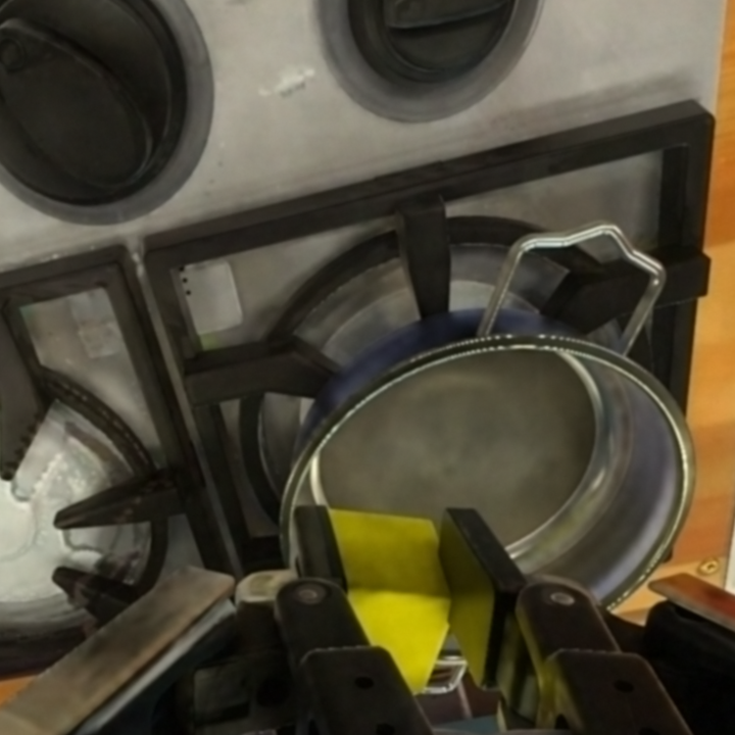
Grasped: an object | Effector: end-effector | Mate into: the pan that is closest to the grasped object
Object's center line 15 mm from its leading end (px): (367, 601)
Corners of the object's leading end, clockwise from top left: (311, 505), (432, 518), (401, 610), (289, 599)
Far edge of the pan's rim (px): (512, 648)
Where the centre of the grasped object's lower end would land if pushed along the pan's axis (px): (356, 549)

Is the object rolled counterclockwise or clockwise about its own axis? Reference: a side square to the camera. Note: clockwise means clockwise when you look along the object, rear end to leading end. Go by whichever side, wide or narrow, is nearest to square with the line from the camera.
Clockwise

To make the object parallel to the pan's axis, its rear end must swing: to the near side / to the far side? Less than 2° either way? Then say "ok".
ok

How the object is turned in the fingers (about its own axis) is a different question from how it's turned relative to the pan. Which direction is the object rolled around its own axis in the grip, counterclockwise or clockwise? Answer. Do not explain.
Clockwise
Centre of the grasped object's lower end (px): (358, 560)
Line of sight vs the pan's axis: 41°
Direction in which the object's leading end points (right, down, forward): [-0.02, -0.56, 0.83]
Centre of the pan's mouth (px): (483, 524)
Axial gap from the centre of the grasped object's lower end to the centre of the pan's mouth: 4.3 mm
